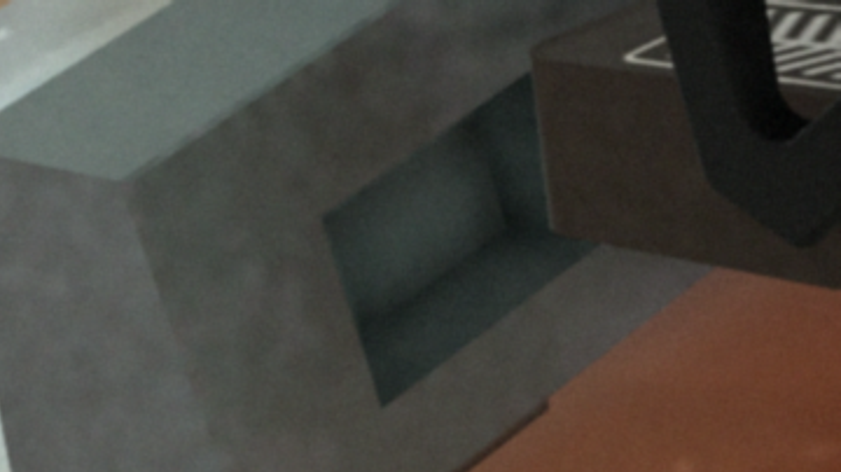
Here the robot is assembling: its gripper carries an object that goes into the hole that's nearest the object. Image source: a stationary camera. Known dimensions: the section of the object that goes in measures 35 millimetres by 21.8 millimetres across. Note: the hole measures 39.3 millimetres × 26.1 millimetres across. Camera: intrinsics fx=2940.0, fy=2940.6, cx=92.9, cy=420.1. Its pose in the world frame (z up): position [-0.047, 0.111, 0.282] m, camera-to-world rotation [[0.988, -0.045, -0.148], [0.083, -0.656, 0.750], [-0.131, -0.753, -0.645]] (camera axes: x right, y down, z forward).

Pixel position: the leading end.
(616, 100)

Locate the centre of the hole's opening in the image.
(465, 231)

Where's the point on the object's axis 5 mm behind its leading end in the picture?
(648, 104)

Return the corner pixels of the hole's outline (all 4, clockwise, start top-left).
(320, 216), (548, 57), (599, 245), (382, 408)

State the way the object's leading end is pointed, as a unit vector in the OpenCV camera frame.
[-0.62, -0.18, 0.76]

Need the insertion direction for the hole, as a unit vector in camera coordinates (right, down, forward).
[-0.61, -0.19, 0.77]

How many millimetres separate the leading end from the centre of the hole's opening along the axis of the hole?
1.8 mm

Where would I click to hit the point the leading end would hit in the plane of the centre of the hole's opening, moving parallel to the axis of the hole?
(605, 98)

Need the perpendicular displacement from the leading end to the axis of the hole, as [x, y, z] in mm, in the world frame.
[-17.3, -20.3, -3.7]

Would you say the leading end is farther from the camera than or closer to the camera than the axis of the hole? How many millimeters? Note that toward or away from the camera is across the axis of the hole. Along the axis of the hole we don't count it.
farther, 19.7 mm

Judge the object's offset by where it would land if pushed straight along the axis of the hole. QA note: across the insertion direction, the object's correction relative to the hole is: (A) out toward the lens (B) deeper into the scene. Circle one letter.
A

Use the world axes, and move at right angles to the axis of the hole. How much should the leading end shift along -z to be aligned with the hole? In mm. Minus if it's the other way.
3.7

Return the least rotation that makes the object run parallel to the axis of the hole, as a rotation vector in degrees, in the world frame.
[0, 0, -1]

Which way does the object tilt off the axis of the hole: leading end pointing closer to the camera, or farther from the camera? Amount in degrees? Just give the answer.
closer, 1°

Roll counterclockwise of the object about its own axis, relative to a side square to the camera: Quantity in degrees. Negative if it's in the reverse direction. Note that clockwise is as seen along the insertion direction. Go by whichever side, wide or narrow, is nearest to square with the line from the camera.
22

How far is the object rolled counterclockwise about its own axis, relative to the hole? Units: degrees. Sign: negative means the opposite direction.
-11

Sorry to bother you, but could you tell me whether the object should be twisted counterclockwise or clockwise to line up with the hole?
Counterclockwise
